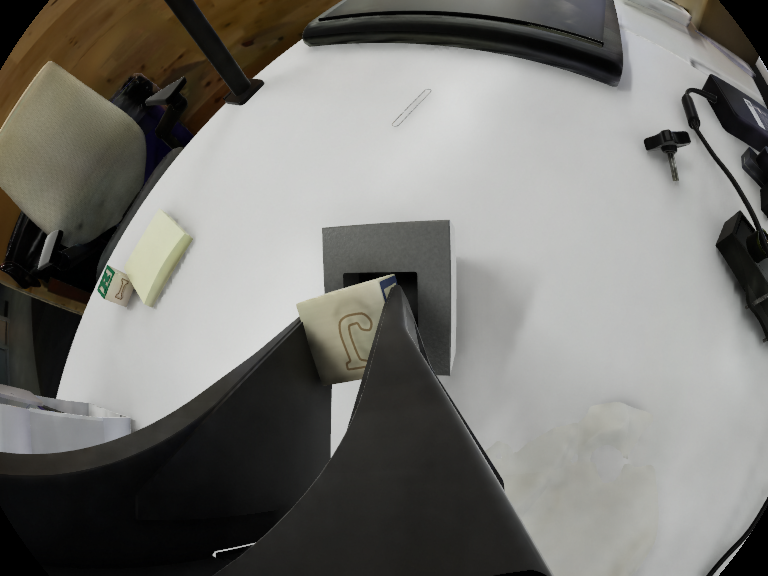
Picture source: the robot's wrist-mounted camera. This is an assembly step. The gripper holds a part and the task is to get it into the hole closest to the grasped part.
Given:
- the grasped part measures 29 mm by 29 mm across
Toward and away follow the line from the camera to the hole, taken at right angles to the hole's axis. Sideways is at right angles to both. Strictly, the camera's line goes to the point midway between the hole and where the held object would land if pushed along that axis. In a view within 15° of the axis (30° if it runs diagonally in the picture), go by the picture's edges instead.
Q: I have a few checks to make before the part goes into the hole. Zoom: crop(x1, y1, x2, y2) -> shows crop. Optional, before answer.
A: crop(320, 220, 480, 380)
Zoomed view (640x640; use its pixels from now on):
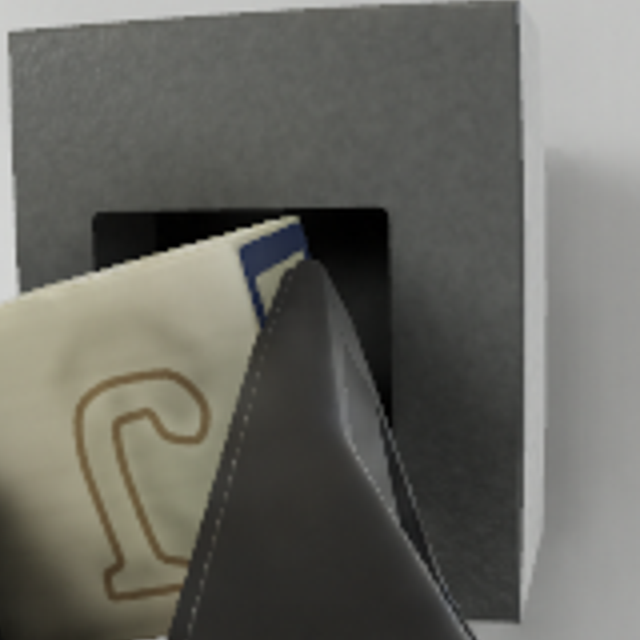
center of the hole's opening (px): (239, 364)
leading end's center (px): (202, 392)
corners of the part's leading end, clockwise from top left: (31, 290), (299, 213), (380, 495), (114, 554)
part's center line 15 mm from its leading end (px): (161, 427)
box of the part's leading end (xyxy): [31, 213, 380, 554]
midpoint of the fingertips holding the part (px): (147, 327)
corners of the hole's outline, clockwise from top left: (91, 211), (389, 207), (393, 519), (106, 502)
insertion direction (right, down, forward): [0.29, -0.11, 0.95]
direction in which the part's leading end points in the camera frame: [0.20, -0.11, 0.97]
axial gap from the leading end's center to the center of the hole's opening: 0.0029 m
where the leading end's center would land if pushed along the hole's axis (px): (211, 386)
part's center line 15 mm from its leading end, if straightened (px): (146, 425)

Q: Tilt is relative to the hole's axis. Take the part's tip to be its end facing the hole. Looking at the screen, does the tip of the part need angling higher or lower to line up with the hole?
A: Lower

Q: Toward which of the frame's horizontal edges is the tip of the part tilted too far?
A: Toward the top edge

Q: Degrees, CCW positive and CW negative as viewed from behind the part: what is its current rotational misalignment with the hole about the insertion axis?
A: 15°

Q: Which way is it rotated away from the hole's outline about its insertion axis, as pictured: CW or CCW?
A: CCW

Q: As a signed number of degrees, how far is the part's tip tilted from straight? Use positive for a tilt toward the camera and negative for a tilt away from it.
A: -4°

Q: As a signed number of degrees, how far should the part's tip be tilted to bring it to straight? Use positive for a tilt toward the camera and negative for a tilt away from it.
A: +4°

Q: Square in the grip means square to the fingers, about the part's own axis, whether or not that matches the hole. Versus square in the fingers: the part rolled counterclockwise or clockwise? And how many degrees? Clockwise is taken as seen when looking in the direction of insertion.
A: 2 degrees counterclockwise

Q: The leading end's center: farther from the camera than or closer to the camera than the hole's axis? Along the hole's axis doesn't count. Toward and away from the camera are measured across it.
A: farther

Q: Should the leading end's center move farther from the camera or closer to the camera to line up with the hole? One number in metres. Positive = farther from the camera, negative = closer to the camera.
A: -0.0039
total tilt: 5 degrees
